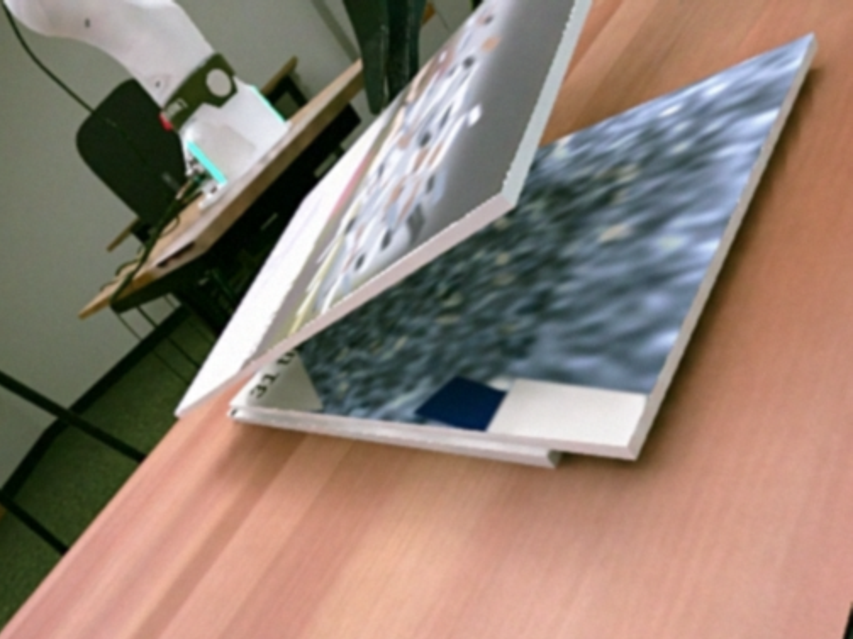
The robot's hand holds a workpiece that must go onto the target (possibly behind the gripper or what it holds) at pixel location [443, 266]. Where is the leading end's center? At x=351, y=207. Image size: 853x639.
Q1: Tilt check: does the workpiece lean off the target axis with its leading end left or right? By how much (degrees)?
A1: right, 11 degrees
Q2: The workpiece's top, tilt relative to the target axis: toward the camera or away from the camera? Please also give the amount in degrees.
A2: away, 1 degree
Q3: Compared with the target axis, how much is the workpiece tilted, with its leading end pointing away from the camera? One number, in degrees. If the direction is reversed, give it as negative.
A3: -1
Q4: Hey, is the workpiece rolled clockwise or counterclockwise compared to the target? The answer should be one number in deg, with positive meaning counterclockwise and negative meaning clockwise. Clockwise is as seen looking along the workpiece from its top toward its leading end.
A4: 10
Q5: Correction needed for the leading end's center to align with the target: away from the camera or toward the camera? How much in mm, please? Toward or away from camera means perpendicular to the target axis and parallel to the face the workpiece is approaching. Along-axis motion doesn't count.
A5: Can't tell exactly from this view: probably between 2.0 mm away and 13.0 mm away. A closer look or another angle would help.
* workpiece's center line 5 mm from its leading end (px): x=344, y=200
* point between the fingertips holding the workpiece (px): x=390, y=122
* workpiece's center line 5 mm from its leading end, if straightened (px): x=345, y=198
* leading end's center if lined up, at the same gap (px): x=379, y=178
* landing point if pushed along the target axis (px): x=418, y=292
